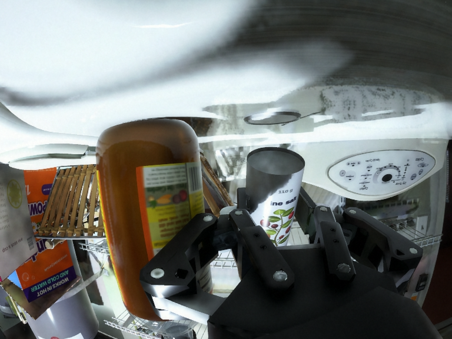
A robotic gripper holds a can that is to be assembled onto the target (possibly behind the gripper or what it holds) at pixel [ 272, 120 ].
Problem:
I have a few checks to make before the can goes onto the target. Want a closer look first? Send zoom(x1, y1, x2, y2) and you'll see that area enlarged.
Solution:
zoom(160, 20, 430, 290)
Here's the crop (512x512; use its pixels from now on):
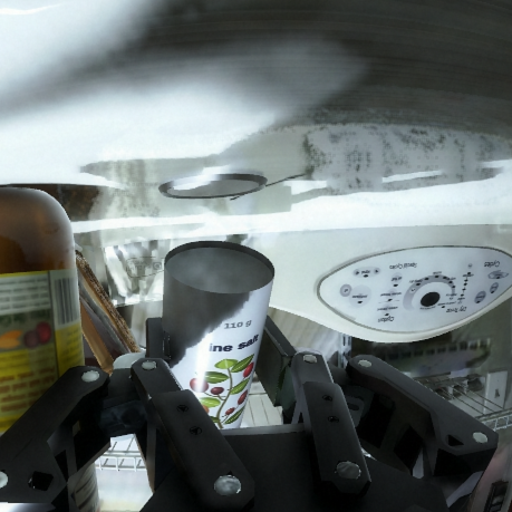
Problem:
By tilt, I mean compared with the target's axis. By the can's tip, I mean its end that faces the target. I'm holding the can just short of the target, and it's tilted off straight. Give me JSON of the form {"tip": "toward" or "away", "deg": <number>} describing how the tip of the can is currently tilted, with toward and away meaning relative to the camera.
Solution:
{"tip": "toward", "deg": 27}
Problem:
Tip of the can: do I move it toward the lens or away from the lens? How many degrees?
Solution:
Away from the lens, 27°
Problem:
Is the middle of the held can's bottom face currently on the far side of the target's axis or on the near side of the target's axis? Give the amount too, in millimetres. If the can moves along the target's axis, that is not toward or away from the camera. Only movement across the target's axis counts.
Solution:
Can't tell exactly from this view: probably between 4.0 mm to the near side and 6.0 mm to the far side. A closer look or another angle would help.
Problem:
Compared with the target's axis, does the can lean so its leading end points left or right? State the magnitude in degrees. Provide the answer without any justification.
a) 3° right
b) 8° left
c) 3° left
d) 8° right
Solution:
d
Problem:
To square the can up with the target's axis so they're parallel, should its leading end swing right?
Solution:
No
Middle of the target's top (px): [213, 189]
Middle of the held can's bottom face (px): [219, 263]
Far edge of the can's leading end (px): [222, 241]
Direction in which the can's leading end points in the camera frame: [-0.02, -0.86, -0.51]
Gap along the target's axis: 27.1 mm
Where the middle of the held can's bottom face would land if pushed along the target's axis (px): [214, 189]
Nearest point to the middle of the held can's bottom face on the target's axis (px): [218, 263]
